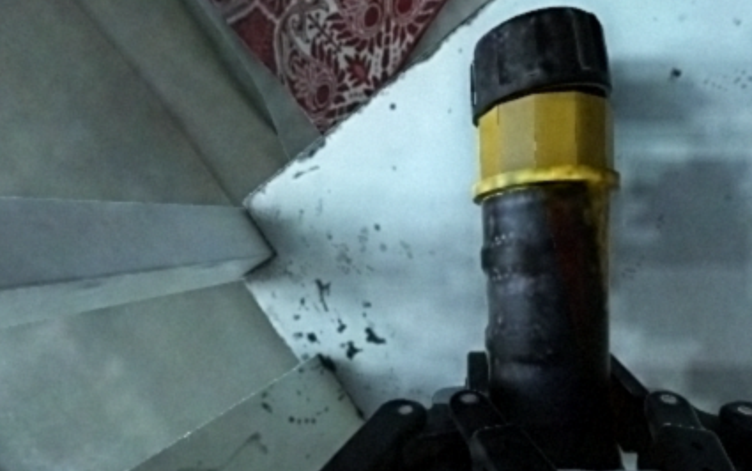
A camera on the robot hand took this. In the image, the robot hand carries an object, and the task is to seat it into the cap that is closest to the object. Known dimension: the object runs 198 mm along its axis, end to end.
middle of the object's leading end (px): (542, 121)
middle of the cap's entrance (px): (540, 111)
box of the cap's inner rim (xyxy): [479, 84, 606, 132]
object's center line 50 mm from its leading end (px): (545, 265)
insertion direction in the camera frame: [-0.15, -0.98, -0.13]
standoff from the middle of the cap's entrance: 7.7 mm
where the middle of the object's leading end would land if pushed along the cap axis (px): (539, 98)
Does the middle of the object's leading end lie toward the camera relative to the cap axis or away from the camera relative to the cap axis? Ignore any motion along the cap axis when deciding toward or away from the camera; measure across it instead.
toward
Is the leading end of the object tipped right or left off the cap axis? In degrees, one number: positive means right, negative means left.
+5
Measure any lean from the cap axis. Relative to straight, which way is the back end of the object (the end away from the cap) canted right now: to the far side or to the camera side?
Camera side
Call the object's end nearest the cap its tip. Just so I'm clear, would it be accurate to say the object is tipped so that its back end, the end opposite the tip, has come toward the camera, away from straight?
Yes
